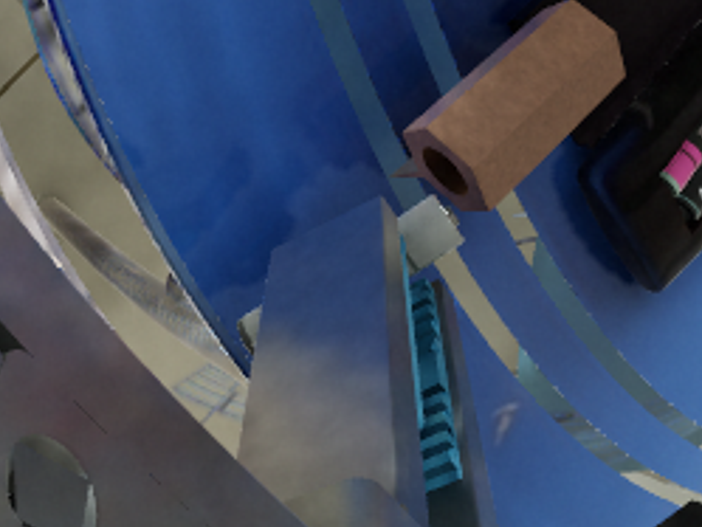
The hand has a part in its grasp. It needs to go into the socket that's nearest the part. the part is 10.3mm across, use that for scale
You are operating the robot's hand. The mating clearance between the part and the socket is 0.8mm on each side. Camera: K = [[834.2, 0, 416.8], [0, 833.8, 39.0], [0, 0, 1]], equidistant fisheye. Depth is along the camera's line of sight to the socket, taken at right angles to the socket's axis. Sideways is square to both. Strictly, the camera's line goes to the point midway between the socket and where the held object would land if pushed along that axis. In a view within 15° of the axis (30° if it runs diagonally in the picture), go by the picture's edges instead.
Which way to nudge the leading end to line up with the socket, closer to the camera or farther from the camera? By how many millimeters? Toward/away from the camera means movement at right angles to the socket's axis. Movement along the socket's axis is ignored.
4.4 mm farther
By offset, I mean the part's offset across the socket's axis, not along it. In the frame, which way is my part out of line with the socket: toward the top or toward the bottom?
bottom
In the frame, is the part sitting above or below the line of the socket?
Below
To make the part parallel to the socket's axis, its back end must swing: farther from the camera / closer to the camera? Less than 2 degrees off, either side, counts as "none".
closer
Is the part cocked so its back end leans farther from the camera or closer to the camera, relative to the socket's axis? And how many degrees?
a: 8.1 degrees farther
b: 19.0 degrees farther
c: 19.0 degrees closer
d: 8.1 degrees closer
b
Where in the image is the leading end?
(454, 214)
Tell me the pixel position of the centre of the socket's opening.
(444, 171)
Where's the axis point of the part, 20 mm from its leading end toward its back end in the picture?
(361, 275)
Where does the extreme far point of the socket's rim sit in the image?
(437, 179)
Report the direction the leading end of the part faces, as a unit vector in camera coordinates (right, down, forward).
[0.83, -0.55, 0.09]
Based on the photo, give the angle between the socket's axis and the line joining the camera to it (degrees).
69.0
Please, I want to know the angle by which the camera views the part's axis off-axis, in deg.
89.3
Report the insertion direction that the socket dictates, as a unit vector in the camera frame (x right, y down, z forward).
[0.70, -0.57, 0.43]
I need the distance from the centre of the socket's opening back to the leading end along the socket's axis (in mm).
5.9
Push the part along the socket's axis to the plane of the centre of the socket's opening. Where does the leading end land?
(476, 193)
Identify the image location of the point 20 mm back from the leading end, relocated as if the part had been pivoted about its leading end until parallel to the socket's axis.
(374, 288)
